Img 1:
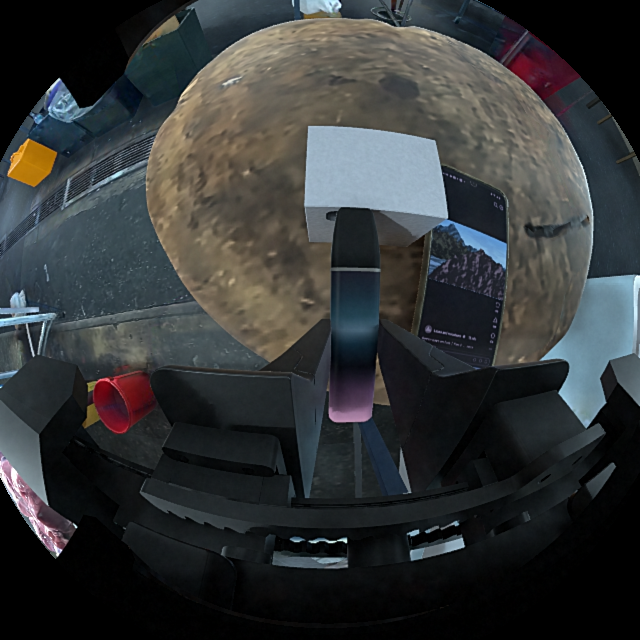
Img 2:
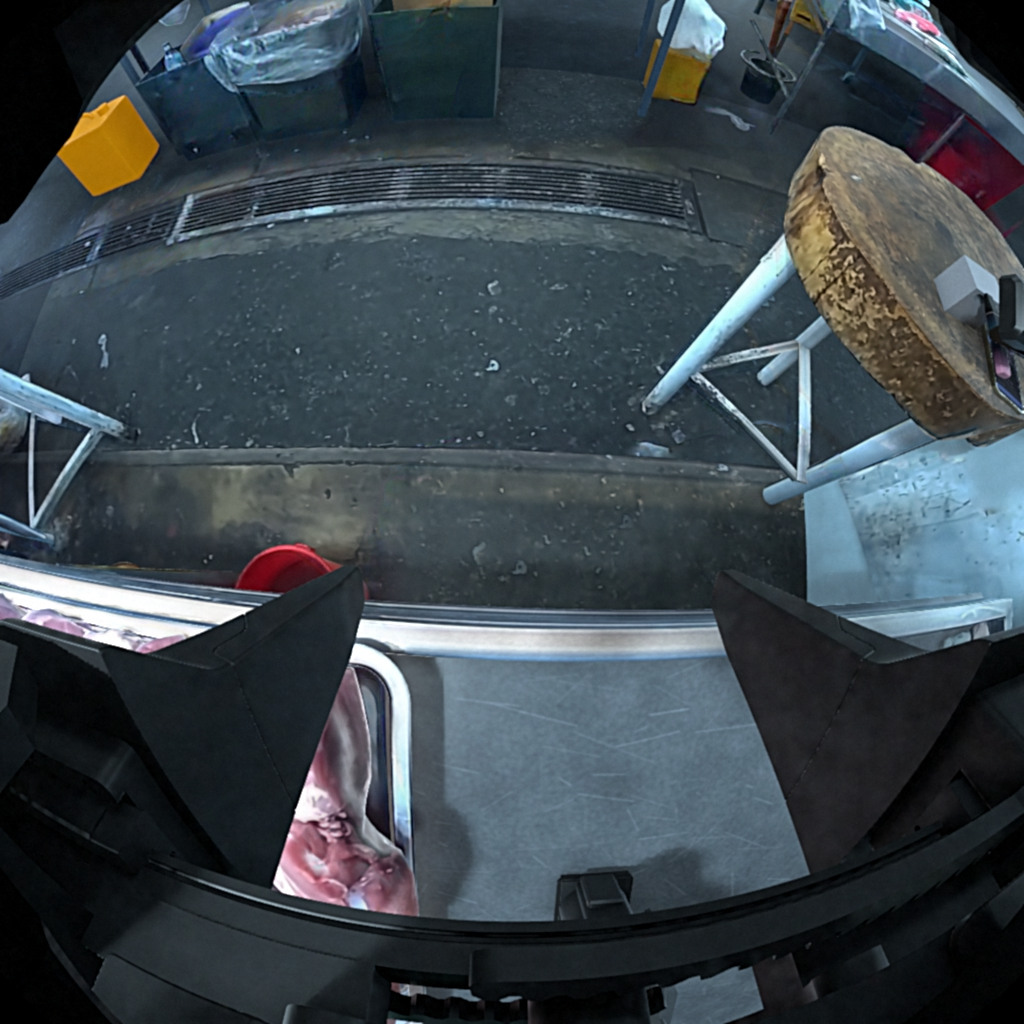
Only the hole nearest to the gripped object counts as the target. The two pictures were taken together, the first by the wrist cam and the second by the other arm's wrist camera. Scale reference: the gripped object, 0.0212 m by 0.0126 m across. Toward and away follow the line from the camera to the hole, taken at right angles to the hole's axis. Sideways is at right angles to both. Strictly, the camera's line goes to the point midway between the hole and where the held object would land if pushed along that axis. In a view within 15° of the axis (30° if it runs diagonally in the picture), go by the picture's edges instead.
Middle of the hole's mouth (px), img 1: [348, 216]
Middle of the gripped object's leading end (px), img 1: [354, 208]
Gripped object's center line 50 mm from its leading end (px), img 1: [354, 321]
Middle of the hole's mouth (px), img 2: [980, 299]
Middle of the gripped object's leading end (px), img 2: [988, 295]
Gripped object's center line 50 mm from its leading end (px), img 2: [996, 334]
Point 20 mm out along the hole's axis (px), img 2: [985, 313]
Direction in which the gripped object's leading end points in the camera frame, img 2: [0.12, -0.99, 0.04]
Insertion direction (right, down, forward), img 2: [0.13, -0.98, 0.17]
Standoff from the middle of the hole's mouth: 0.8 mm
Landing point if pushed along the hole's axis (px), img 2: [987, 294]
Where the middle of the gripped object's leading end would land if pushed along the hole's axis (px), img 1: [354, 207]

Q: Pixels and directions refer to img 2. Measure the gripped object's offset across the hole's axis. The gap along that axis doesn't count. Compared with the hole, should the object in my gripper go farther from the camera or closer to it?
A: It should go farther from the camera.

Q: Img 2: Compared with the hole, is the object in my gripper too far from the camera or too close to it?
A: It's too close to the camera.

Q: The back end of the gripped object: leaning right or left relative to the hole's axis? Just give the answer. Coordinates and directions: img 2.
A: Left

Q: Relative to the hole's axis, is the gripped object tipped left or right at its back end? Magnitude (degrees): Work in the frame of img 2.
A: Left, 6 degrees

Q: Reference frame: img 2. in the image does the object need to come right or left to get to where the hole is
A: left

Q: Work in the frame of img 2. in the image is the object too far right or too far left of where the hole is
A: too far right

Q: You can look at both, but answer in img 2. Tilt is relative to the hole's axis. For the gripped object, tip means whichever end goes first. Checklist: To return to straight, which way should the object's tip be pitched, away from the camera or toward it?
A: The tip should be pitched 4° away from the camera.

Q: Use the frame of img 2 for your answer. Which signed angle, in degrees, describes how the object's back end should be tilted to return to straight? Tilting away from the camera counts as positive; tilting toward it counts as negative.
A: -4°

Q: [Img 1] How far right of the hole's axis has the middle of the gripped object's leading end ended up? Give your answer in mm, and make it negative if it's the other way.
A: 3.1

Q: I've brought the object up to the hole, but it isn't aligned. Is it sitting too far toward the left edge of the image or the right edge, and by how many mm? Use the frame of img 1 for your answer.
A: The right edge, 3.1 mm
